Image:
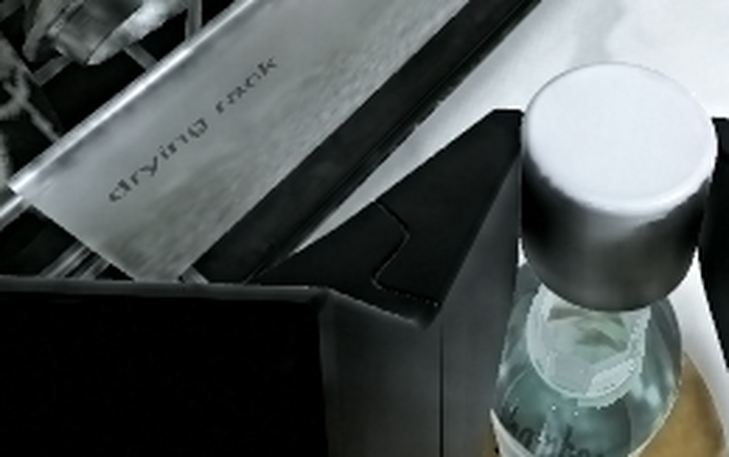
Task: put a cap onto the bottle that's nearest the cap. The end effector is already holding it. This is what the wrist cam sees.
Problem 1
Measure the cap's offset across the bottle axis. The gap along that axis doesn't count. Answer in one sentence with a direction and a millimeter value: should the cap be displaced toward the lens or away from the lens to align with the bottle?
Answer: It should be displaced 4.8 mm toward the lens.
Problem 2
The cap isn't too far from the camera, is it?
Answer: Yes, it is.
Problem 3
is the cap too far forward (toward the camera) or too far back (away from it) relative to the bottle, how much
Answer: too far back, 4.8 mm
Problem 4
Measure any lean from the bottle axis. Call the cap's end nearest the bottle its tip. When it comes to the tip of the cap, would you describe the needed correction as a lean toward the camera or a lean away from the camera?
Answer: Away
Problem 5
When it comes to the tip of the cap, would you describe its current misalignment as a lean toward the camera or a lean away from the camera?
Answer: Toward
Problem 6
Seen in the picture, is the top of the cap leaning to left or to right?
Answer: left
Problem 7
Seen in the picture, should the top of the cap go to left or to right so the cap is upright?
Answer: right
